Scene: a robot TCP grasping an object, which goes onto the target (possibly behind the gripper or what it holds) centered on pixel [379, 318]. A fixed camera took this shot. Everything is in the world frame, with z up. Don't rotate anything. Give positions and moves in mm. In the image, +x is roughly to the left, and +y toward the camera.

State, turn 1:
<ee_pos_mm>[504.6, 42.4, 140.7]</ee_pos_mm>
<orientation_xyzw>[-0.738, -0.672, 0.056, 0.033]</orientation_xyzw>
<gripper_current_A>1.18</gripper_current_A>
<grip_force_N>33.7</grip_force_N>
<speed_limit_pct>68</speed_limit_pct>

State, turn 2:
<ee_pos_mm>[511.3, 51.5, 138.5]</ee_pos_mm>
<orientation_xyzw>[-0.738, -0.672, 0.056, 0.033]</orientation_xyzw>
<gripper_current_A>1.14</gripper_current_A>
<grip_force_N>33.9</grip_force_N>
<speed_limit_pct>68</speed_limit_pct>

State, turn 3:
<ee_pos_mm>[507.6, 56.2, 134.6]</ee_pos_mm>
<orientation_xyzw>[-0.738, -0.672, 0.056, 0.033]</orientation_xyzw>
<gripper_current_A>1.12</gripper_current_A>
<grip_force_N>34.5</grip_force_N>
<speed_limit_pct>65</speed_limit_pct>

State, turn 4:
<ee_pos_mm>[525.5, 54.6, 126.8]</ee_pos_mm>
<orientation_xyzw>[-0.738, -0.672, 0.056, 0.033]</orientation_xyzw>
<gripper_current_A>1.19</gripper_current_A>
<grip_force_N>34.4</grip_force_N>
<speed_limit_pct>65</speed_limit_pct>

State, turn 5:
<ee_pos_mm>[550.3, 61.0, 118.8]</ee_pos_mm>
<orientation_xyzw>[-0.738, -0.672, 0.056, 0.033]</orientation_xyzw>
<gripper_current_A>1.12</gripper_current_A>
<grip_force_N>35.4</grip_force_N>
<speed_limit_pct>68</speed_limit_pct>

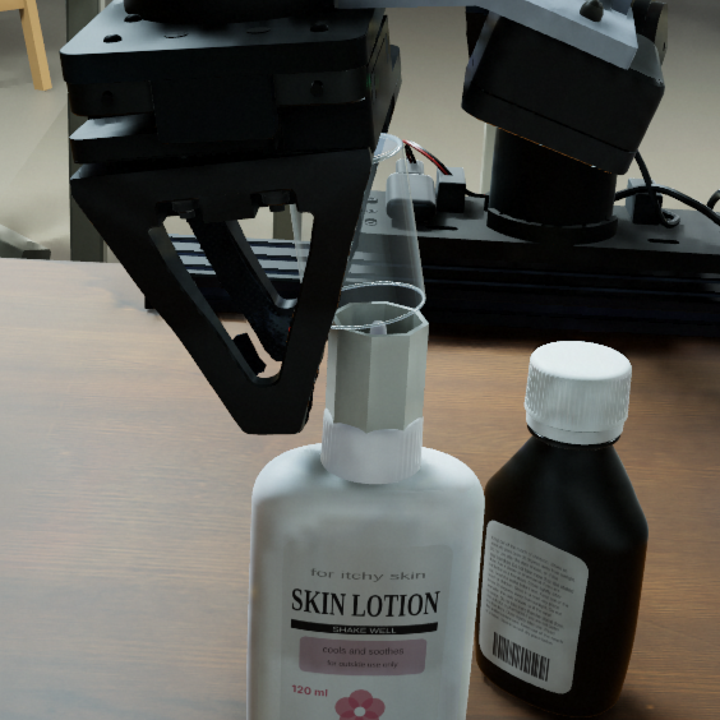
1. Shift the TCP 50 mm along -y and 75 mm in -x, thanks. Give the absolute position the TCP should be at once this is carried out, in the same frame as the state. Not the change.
[475.3, 11.0, 118.8]
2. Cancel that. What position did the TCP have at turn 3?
[507.6, 56.2, 134.6]
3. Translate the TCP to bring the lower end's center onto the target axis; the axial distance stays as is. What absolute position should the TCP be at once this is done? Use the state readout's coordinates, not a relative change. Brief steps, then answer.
Now at [550.3, 61.0, 118.8]
Move by [-3.7, -0.4, 0.0]
x: 550.3 - 3.7 = 546.6
y: 61.0 - 0.4 = 60.6
z: 118.8 + 0.0 = 118.8
Answer: [546.6, 60.6, 118.8]
